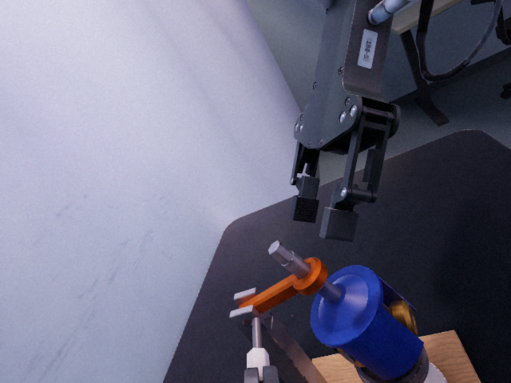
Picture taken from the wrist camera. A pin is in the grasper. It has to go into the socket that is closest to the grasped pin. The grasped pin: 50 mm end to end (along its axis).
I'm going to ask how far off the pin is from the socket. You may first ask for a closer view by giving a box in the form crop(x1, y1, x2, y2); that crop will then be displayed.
crop(230, 260, 330, 360)
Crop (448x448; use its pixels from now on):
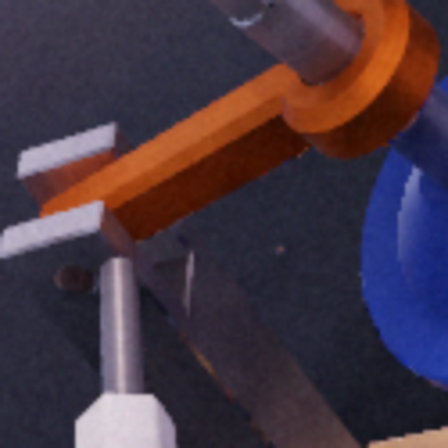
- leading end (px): (118, 267)
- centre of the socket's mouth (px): (77, 280)
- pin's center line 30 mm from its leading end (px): (125, 434)
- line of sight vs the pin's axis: 46 degrees
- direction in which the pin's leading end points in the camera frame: [-0.03, -0.39, 0.92]
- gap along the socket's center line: 1.8 mm
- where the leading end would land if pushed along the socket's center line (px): (120, 257)
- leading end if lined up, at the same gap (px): (75, 289)
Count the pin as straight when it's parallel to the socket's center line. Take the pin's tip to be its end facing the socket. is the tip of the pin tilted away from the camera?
yes
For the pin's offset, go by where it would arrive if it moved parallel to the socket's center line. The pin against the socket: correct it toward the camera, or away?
away
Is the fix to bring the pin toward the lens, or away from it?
Away from the lens, 7.8 mm.
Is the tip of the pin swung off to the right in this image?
No.
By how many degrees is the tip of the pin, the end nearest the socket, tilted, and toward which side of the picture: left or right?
8° to the left
